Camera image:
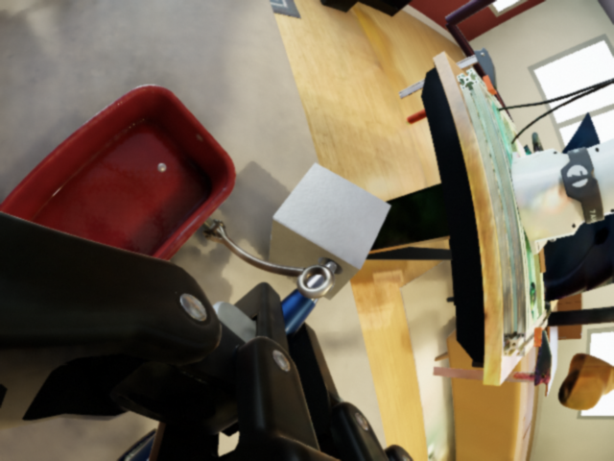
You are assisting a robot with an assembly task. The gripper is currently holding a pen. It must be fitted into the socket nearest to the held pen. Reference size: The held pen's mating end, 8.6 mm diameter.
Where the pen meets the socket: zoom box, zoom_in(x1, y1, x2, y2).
zoom_in(270, 230, 400, 360)
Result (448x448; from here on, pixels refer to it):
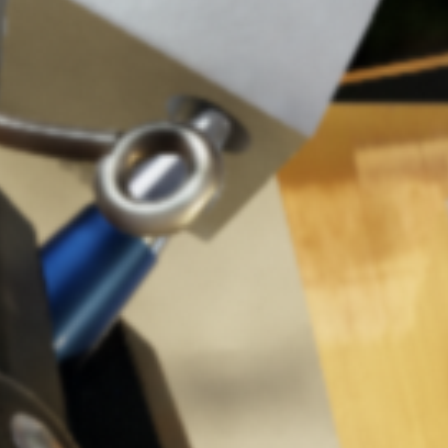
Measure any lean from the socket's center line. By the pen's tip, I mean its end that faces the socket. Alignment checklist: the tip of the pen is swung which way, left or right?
right
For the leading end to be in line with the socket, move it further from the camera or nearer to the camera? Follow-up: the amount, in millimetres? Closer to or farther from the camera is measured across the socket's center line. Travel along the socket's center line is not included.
Further, 7.8 mm
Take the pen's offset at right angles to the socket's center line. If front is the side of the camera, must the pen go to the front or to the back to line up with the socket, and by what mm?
To the back, 7.8 mm.
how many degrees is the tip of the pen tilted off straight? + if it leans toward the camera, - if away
+3°
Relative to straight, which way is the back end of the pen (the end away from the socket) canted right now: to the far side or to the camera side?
Far side
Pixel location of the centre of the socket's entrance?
[208, 124]
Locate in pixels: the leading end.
[220, 118]
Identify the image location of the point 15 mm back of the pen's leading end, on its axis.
[123, 232]
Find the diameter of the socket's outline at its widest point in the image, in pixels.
96 px
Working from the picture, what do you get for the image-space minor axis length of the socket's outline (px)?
40 px
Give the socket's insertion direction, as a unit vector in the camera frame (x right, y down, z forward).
[0.49, -0.73, 0.47]
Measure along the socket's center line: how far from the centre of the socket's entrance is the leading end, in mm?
2.4 mm
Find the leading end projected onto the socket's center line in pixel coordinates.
[198, 142]
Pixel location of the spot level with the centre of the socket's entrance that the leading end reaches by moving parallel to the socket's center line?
[230, 99]
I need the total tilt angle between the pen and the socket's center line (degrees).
10°
